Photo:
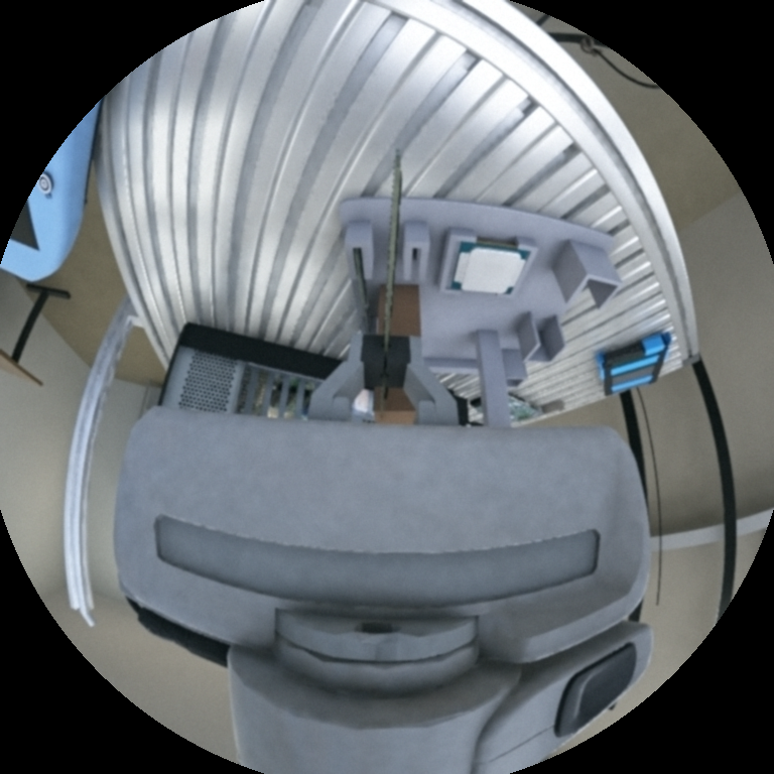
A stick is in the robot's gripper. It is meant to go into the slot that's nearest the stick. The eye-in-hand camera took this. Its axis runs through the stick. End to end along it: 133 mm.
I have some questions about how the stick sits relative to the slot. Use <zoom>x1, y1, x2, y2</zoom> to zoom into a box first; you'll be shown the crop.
<zoom>260, 250, 520, 510</zoom>
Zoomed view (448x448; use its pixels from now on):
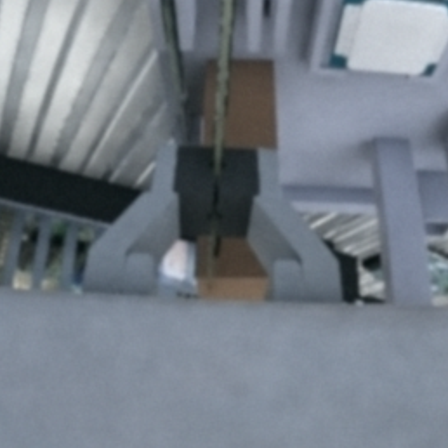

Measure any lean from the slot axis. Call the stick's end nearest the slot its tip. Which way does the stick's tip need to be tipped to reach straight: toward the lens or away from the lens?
Away from the lens, by 9°.

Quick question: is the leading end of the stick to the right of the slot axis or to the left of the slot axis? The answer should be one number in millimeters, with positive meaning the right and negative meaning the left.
-3.2

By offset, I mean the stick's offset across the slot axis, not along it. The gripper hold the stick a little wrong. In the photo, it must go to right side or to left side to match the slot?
Right side

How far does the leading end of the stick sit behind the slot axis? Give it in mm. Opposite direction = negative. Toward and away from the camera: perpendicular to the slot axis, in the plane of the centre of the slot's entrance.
-16.9

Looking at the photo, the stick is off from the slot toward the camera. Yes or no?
Yes
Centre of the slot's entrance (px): (217, 218)
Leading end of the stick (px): (211, 250)
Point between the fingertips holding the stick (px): (216, 158)
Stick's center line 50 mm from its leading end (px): (216, 159)
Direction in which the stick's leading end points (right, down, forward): [-0.04, 0.52, 0.85]
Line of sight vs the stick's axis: 30°
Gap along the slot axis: 9.8 mm
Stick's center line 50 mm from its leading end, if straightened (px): (205, 183)
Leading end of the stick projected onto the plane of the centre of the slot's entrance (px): (211, 259)
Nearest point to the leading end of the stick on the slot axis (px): (216, 207)
